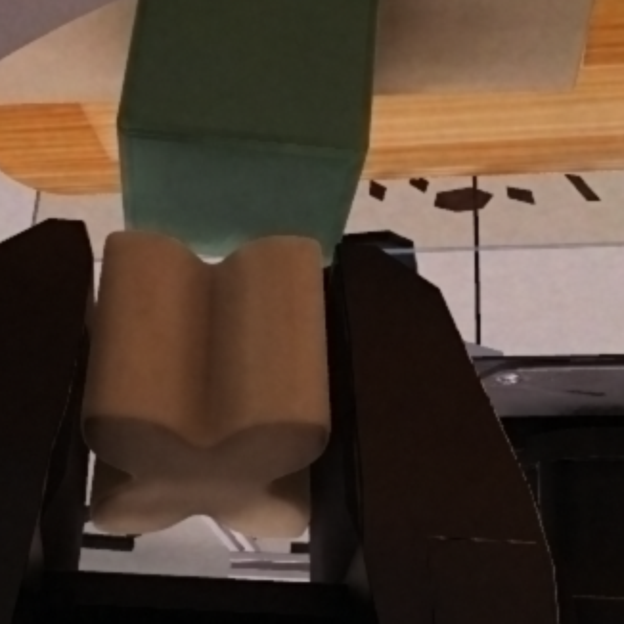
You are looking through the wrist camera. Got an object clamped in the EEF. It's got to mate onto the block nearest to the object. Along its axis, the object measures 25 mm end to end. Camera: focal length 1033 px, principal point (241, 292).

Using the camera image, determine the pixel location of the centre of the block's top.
(233, 208)
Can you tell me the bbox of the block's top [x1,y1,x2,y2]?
[114, 127, 367, 274]
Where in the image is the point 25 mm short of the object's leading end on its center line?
(202, 483)
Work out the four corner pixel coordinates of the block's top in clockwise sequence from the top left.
(114, 127), (367, 156), (331, 274), (123, 251)
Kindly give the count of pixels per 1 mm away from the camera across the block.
4.2
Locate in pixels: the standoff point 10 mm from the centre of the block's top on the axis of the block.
(225, 278)
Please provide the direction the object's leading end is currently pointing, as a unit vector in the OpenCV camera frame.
[0.01, -0.76, 0.65]
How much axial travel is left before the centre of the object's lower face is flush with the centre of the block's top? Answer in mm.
13.2 mm
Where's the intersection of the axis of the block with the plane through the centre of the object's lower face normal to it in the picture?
(223, 302)
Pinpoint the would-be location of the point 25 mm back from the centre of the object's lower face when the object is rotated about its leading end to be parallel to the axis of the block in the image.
(186, 505)
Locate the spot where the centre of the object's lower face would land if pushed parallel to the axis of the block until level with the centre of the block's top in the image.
(221, 206)
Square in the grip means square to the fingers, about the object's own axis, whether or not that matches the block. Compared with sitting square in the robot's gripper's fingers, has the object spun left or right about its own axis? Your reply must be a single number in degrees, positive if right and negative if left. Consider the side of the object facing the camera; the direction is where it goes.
-2
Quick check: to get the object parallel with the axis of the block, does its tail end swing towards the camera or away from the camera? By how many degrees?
Away, 14°
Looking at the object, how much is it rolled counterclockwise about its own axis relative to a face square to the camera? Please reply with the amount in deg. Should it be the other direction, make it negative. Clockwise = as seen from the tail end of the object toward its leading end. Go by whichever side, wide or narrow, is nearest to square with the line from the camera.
-1
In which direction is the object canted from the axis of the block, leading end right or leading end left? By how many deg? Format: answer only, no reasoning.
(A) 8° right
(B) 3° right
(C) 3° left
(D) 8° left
C
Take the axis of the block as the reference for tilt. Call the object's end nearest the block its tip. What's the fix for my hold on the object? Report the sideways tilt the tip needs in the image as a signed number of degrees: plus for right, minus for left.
3°
